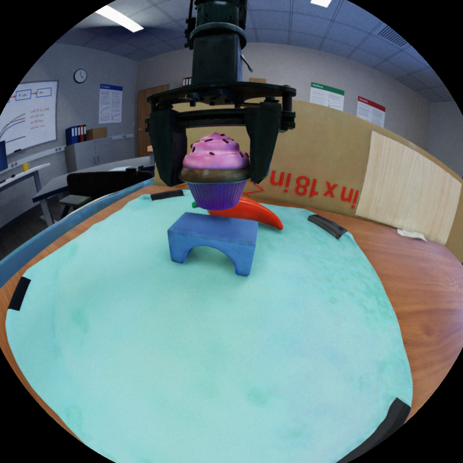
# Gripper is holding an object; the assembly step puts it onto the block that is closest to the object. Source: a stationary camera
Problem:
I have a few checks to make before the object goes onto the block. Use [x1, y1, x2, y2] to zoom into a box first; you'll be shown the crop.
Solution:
[150, 130, 320, 300]
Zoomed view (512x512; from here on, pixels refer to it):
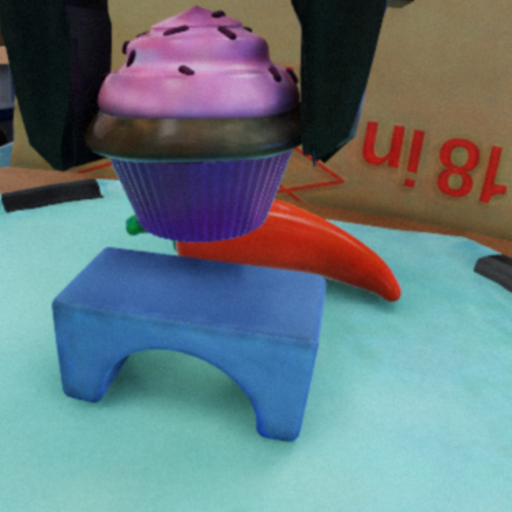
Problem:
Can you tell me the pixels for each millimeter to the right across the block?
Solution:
4.4
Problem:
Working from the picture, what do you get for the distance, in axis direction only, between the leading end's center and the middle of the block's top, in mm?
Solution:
9.7 mm
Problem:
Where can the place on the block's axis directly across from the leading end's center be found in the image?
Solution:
(197, 244)
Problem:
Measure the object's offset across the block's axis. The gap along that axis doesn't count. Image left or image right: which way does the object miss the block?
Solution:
Image right
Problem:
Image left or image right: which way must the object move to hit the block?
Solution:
Image left
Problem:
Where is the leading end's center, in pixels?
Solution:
(203, 219)
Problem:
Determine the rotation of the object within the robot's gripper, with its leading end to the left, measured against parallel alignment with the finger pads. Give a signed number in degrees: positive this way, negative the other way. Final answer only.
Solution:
-0.4
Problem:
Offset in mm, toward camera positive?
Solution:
-14.7 mm
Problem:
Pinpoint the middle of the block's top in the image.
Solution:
(196, 283)
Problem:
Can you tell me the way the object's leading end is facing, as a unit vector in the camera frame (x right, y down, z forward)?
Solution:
[0.00, 0.86, 0.51]
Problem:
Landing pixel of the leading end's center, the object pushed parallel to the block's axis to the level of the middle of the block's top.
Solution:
(201, 255)
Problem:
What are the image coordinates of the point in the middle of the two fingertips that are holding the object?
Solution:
(196, 157)
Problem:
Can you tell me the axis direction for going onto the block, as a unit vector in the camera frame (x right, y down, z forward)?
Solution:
[-0.07, 0.86, 0.51]
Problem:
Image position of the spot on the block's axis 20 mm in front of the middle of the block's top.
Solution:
(199, 199)
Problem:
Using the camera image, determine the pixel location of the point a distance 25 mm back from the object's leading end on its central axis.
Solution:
(199, 117)
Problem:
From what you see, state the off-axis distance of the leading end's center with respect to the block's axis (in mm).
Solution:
14.8 mm
